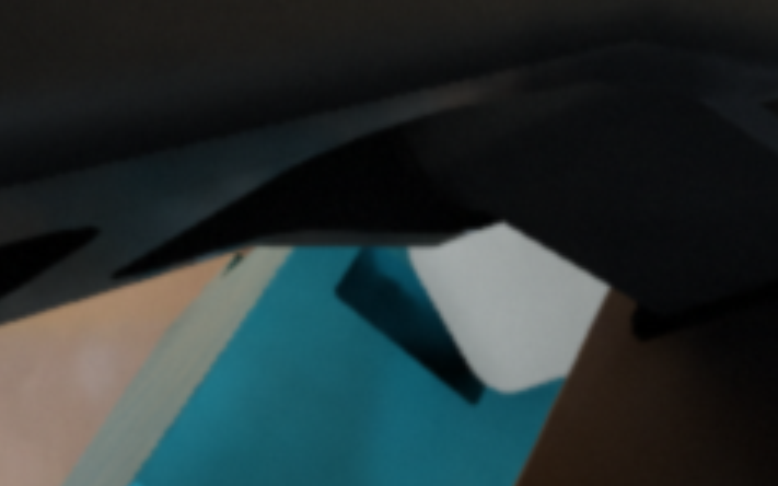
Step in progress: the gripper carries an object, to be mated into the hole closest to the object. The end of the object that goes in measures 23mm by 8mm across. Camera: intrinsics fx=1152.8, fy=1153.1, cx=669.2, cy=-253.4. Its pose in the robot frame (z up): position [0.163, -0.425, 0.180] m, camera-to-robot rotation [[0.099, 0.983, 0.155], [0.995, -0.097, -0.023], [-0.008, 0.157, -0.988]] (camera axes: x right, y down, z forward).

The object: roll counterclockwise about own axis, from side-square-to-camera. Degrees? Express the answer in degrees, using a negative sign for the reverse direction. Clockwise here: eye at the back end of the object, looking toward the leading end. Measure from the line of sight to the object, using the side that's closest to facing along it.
18
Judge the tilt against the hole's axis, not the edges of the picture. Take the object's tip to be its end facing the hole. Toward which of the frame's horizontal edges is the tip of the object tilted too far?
Toward the top edge
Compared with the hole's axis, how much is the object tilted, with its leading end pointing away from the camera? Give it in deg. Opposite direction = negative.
-1
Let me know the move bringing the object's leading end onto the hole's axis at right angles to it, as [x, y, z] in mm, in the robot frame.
[-0.4, -0.2, -0.2]
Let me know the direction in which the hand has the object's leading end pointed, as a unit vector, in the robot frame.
[0.51, -0.73, -0.46]
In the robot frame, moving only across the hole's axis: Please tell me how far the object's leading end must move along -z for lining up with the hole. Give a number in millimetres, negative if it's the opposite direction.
0
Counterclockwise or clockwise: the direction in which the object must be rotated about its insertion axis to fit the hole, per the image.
counterclockwise
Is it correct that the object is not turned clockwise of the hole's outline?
No
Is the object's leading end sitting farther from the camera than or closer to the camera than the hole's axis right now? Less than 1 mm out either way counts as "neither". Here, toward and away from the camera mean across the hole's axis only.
neither
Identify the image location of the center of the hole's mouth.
[421, 320]
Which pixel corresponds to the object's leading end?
[461, 299]
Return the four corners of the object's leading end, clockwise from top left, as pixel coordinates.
[398, 246], [441, 211], [521, 349], [481, 392]
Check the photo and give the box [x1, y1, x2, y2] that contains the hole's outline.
[332, 235, 505, 408]
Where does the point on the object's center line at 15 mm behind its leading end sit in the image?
[532, 269]
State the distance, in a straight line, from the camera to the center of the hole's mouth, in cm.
17.2 cm
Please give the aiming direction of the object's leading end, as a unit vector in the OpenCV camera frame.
[-0.67, 0.50, 0.55]
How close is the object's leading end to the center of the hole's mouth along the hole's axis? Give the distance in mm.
10 mm
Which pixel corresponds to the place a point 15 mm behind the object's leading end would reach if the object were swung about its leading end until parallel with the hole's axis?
[524, 257]
